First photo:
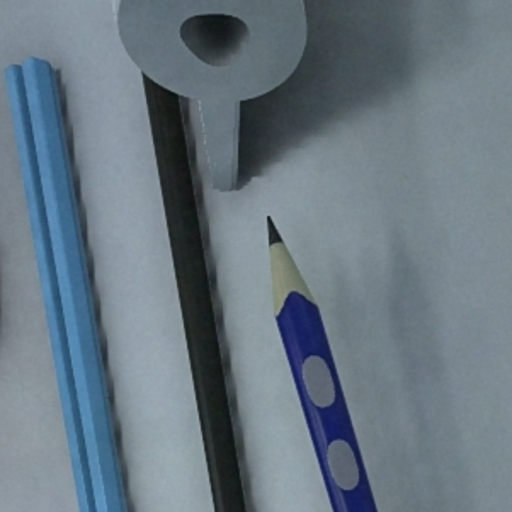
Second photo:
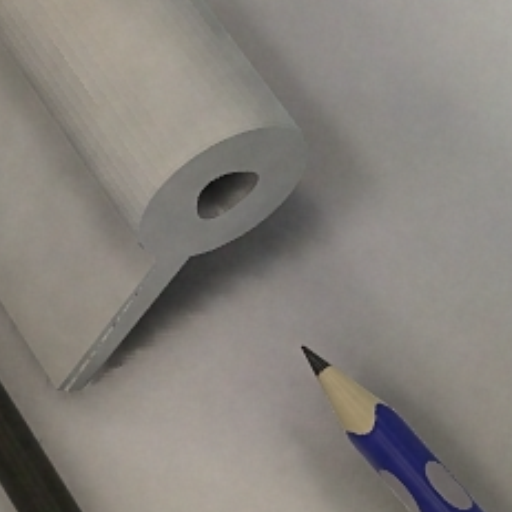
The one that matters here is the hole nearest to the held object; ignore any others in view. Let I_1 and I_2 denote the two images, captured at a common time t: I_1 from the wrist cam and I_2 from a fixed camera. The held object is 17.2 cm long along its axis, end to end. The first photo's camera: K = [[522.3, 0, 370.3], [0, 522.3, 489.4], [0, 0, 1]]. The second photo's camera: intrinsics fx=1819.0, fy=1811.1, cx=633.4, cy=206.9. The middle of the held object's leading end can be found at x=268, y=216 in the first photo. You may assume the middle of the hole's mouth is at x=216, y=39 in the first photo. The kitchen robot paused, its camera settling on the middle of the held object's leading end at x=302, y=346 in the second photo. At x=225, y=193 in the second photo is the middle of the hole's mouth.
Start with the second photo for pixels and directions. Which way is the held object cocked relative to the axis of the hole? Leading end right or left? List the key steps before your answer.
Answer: Leading end at x=302, y=346
20 mm back along its center line: x=397, y=456
If it were straight, that would be at x=383, y=461
The difference has a component of 14.4 px right
At about 7.77 px/mm, that's 14.4 / 7.77 = 1.9 mm
Its rear end leans asin(1.9 / 20) = 5° that way, so its leading end points left
Answer: left
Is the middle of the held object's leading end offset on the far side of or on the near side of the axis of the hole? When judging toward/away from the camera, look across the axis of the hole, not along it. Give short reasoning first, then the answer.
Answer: The second photo: leading end at x=302, y=346, hole at x=225, y=193
The first photo: leading end at x=268, y=216, hole at x=216, y=39
Let g be the gap along the axis, d the offset away from the second photo's camera, and s the offset to the right in the second photo
s ≈ -3.4 mm
In the second photo it looks 22.6 mm out along the axis: 0.88 g + 0.48 d = 22.6
In the first photo it looks 3.8 mm across the axis (right is positive): 0.77 d + 0.64 s = 3.8
Solving: g = 21.4 mm, d = 7.8 mm
Answer: far side
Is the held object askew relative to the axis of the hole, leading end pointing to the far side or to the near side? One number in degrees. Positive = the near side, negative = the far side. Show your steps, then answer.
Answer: If it were straight, the held object would be seen about 67° from end-on
It's seen about 73° from end-on
Its rear end leans 73 - 67 = 6° to the far side, so its leading end points to the near side
Answer: +6
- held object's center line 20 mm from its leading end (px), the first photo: x=304, y=338
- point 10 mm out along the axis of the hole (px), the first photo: x=227, y=112
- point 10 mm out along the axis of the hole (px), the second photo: x=264, y=248
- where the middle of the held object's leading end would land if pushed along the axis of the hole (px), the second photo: x=220, y=230
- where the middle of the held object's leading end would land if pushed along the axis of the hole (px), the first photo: x=247, y=78
